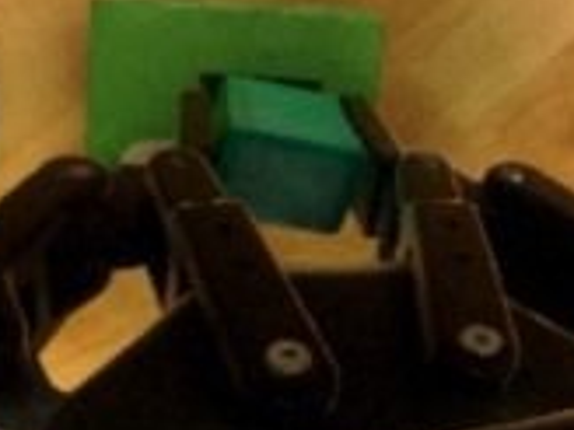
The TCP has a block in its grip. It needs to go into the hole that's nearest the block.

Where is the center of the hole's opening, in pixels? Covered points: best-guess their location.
[257, 121]
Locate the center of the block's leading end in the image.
[269, 124]
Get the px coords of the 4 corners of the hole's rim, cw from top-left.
[199, 71], [323, 81], [313, 170], [193, 160]
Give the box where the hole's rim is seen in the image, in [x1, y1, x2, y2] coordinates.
[193, 71, 323, 170]
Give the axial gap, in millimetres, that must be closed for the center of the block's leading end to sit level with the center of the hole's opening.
Can't tell exactly at this size: roughly 0 to 10 mm. A closer look would help.
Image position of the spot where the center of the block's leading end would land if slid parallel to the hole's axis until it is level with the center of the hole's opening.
[269, 118]
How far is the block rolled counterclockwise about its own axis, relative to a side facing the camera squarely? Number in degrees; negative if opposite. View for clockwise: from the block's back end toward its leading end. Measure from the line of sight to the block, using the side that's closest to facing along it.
-31
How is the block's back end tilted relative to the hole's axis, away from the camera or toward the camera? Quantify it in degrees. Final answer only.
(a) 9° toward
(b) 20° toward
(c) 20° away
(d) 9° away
d
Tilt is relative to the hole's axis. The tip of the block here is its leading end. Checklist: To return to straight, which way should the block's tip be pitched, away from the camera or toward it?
The tip should be pitched 9° away from the camera.
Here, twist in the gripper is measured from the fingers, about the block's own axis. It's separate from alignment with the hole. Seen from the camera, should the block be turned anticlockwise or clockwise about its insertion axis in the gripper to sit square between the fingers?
Anticlockwise
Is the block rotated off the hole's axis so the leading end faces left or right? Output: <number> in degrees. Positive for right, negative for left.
-6
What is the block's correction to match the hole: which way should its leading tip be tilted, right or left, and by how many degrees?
Right, 6 degrees
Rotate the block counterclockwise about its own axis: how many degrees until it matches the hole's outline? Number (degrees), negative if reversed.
10
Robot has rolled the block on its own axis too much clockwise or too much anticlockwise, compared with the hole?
clockwise
